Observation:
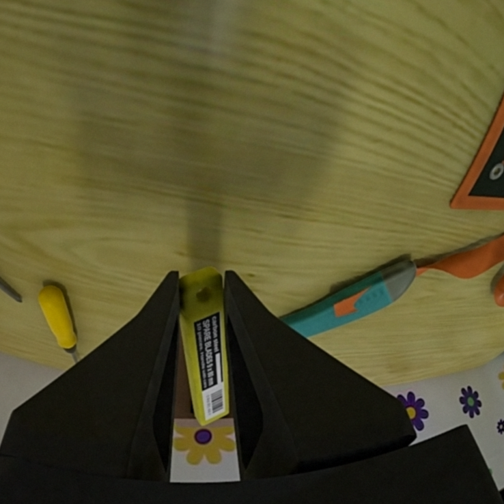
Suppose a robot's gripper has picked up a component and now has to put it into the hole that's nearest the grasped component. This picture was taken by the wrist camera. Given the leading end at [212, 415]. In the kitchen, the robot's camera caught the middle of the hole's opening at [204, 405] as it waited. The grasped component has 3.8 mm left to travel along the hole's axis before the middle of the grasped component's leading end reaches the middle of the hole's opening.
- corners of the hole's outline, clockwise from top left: [188, 398], [221, 397], [221, 412], [188, 413]
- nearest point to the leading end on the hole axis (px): [204, 403]
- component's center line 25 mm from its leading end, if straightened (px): [210, 404]
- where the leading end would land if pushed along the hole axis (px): [212, 416]

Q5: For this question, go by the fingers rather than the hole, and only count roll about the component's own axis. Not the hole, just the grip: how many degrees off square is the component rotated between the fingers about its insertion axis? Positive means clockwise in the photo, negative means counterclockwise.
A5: -27°

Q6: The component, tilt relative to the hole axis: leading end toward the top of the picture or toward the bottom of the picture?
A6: down

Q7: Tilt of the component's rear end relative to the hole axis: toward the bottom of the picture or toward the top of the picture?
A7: up

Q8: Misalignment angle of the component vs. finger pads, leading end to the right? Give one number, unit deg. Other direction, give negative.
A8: +4

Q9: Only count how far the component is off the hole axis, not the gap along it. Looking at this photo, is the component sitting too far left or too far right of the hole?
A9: It's sitting too far right.

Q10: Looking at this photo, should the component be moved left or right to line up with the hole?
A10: It should be moved left.

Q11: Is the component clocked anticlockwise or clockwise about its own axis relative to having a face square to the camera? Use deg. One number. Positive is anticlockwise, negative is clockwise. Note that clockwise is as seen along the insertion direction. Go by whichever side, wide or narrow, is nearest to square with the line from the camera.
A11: +25

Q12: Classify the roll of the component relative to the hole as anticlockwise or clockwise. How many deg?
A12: 29 degrees anticlockwise

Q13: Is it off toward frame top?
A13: No

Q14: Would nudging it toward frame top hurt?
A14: No

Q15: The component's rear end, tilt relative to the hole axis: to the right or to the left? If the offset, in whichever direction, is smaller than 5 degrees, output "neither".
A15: neither
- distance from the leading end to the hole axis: 7.8 mm
